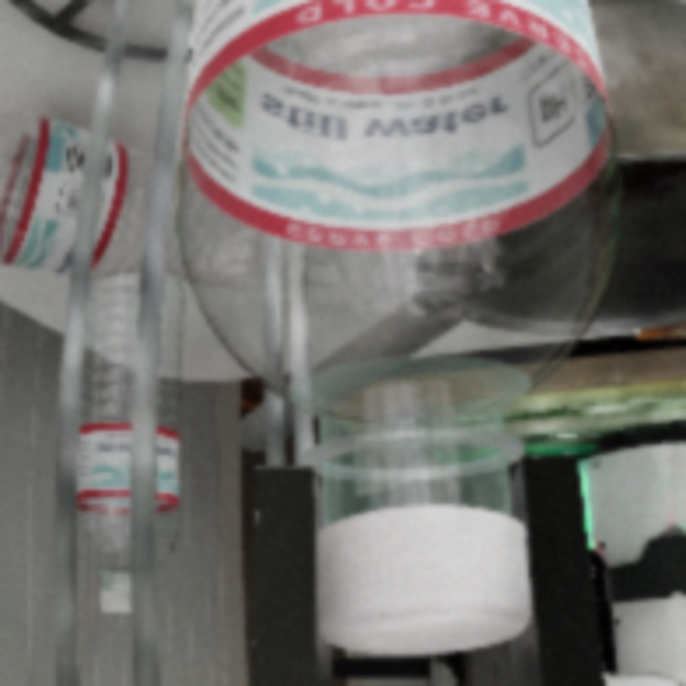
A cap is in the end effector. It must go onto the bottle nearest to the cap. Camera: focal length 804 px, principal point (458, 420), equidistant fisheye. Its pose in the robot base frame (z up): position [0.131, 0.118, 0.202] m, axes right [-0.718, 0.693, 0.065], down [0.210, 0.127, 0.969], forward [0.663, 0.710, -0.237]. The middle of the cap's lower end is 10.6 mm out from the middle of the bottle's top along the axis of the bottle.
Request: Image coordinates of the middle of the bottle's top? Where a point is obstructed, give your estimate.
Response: (414, 464)
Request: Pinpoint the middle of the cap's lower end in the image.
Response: (420, 546)
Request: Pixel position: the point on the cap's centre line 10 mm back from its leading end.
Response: (425, 624)
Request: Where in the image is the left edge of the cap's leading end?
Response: (311, 551)
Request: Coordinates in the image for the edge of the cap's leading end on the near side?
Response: (418, 505)
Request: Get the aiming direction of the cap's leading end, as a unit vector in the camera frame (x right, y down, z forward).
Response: [-0.07, -0.88, 0.47]
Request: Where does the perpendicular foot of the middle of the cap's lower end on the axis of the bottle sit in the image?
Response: (419, 546)
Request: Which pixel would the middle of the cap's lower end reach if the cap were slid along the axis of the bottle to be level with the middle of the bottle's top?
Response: (415, 464)
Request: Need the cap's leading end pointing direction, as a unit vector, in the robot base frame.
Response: [0.17, 0.17, -0.97]
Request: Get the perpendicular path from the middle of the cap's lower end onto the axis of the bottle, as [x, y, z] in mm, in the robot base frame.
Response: [0.1, -0.2, 0.0]
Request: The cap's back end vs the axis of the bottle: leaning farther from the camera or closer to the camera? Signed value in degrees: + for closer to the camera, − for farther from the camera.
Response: 14.3
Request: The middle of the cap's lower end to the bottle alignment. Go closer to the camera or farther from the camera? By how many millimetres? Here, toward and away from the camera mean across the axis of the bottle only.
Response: Hard to tell from this view: probably between 4.0 mm closer and 7.0 mm farther. A closer look or another angle would help.
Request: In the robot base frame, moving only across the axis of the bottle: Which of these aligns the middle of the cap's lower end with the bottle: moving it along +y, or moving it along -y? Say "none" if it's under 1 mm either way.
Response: none
